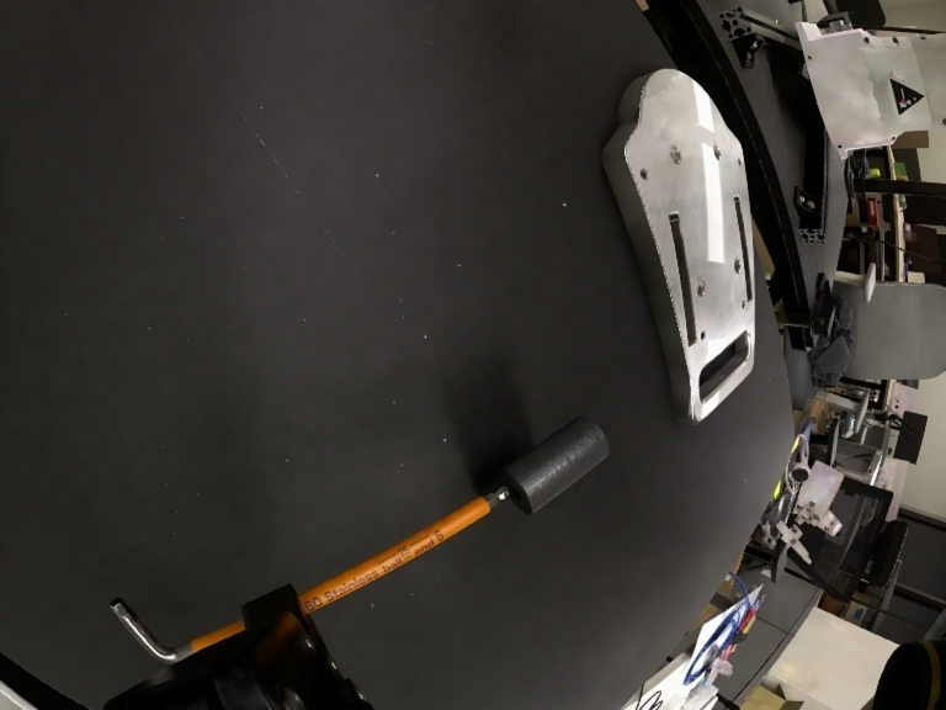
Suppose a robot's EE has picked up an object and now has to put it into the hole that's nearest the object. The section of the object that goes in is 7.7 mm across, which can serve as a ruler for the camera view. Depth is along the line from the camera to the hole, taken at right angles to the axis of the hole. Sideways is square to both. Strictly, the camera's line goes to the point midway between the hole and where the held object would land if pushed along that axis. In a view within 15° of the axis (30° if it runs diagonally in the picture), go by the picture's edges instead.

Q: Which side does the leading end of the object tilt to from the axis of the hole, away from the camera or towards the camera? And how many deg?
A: 10 degrees away

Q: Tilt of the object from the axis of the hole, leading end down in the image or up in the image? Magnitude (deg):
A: 1 degree down

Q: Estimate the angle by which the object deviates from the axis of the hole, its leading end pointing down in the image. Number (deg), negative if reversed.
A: 1
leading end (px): (506, 490)
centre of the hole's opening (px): (514, 492)
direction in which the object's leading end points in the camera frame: [0.80, -0.34, 0.50]
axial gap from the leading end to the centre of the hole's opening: 2.7 mm
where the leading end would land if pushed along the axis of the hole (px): (511, 486)
